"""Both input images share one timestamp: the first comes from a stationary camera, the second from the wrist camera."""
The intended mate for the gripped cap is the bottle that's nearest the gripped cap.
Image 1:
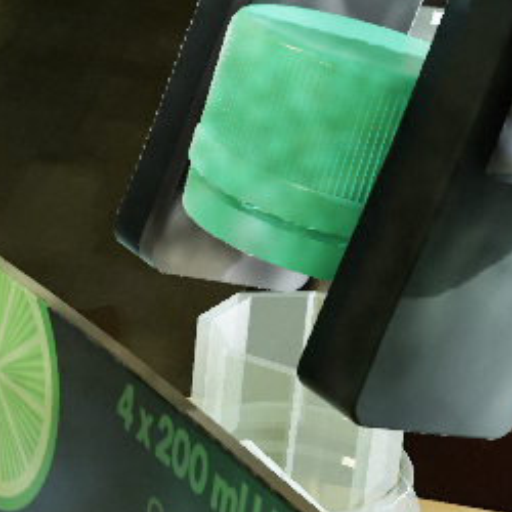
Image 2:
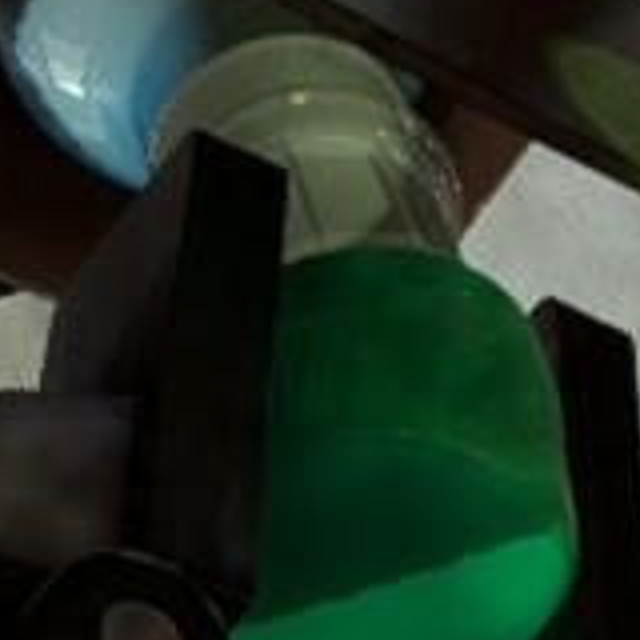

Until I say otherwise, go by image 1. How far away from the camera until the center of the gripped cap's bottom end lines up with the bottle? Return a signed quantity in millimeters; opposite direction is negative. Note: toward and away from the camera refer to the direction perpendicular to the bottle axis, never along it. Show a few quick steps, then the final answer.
Image 1: leading end at (313,235), bottle at (305,331)
Image 2: leading end at (367,386), bottle at (351,344)
Let g be the gap along the axis, d the offset away from image 1's camera, and s the offset to the right in image 1
s ≈ -0.2 mm
In image 1 it looks 8.7 mm out along the axis: 0.92 g + 0.4 d = 8.7
In image 2 it looks 3.1 mm out along the axis: 0.57 g + 0.82 d + 0.02 s = 3.1
Solving: g = 11.2 mm, d = -4.0 mm
Answer: 4.0
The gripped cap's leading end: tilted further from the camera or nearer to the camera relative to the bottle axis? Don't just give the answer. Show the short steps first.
If it were straight, the gripped cap would be seen about 70° from end-on
It's seen about 74° from end-on
Its rear end leans 74 - 70 = 4° further from the camera, so its leading end points nearer to the camera
Answer: Nearer
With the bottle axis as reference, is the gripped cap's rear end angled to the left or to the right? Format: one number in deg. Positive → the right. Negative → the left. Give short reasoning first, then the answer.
Leading end at (313,235)
10 mm back along its center line: (345,133)
If it were straight, that would be at (325,131)
The difference has a component of 19.8 px to the right
At about 11.23 px/mm, that's 19.8 / 11.23 = 1.8 mm
Its rear end leans asin(1.8 / 10) = 10° that way, so its leading end points to the left
Answer: 10
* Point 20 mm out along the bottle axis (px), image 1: (328,132)
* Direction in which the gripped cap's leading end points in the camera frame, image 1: [-0.26, 0.93, 0.27]
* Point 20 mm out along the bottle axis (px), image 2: (407,508)
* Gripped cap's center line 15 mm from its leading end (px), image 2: (378,545)
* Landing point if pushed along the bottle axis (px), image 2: (337,301)
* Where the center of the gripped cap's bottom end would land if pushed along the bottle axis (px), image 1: (301,348)
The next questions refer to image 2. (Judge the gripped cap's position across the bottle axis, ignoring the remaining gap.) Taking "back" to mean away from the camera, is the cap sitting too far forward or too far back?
too far forward
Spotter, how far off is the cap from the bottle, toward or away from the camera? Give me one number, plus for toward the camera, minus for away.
+4.1 mm
